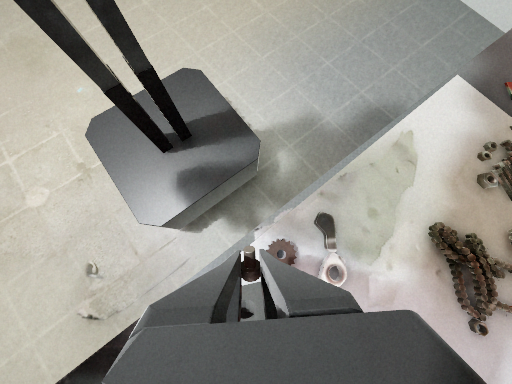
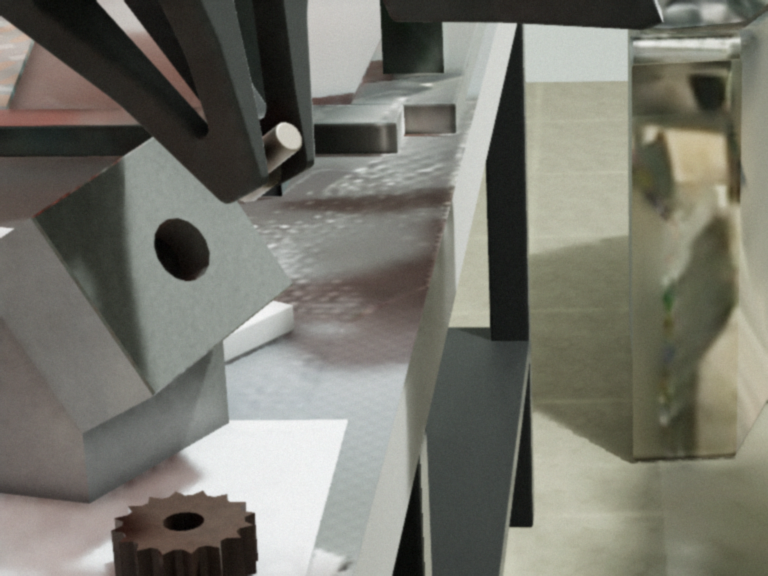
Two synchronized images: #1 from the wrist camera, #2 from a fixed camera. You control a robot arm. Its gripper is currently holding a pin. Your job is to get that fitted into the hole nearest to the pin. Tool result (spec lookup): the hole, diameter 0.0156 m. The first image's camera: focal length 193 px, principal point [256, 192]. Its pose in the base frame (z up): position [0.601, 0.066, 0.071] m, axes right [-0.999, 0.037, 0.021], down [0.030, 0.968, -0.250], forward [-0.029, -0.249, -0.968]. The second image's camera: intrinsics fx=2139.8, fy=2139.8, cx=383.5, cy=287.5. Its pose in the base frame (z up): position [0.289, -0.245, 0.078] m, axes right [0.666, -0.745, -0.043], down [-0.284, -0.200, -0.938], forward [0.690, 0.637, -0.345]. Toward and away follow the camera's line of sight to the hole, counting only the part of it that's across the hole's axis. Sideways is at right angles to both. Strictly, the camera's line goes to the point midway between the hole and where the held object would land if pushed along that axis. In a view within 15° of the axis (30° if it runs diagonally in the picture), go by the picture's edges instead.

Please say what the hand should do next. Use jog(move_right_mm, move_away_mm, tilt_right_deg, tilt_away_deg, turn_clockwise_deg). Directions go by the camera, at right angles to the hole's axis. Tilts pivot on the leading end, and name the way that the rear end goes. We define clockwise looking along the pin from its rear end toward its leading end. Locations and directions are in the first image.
jog(-5.5, 7.0, 0, 5, 0)
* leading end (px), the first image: [251, 274]
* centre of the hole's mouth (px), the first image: [245, 308]
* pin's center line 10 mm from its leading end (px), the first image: [250, 261]
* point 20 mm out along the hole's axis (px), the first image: [243, 286]
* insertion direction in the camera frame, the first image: [0.05, 0.95, 0.29]
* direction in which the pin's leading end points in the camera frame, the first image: [0.04, 0.93, 0.37]
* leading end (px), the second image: [239, 176]
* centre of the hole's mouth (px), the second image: [182, 249]
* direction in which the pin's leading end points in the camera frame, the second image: [-0.59, 0.40, 0.70]
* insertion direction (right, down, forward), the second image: [-0.63, 0.33, 0.70]
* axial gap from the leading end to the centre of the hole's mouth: 0.035 m
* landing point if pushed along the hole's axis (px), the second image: [151, 230]
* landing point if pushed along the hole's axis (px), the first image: [253, 316]
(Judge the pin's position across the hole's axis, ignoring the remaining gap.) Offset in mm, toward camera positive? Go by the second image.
5 mm
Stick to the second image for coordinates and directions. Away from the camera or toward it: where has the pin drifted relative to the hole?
Toward it
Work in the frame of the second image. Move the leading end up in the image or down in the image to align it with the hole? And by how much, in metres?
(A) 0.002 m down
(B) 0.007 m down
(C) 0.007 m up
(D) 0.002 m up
B
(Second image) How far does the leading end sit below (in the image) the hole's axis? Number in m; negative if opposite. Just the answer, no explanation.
-0.007
